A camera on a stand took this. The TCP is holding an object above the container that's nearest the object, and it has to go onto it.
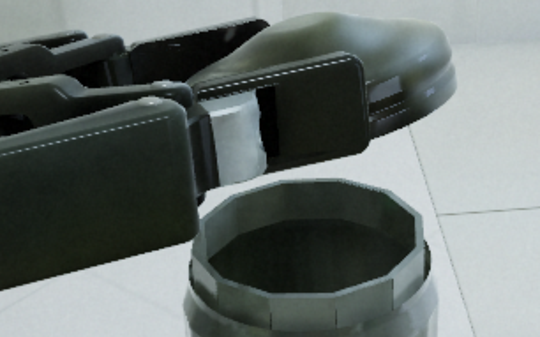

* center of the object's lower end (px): x=316, y=113
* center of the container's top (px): x=306, y=232
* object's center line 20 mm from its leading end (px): x=299, y=34
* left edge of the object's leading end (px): x=182, y=144
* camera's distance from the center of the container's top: 34.9 cm
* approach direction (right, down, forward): [0.11, 0.80, 0.58]
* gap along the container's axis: 3.50 cm
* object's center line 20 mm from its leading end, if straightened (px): x=315, y=37
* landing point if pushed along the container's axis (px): x=319, y=235

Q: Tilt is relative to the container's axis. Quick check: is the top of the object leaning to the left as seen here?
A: Yes.

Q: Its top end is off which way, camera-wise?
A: Away from the camera.

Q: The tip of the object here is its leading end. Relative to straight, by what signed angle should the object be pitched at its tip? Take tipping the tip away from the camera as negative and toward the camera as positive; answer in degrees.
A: -11°

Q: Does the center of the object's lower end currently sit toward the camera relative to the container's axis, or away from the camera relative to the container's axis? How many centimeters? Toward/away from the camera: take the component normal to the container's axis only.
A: toward, 0.13 cm
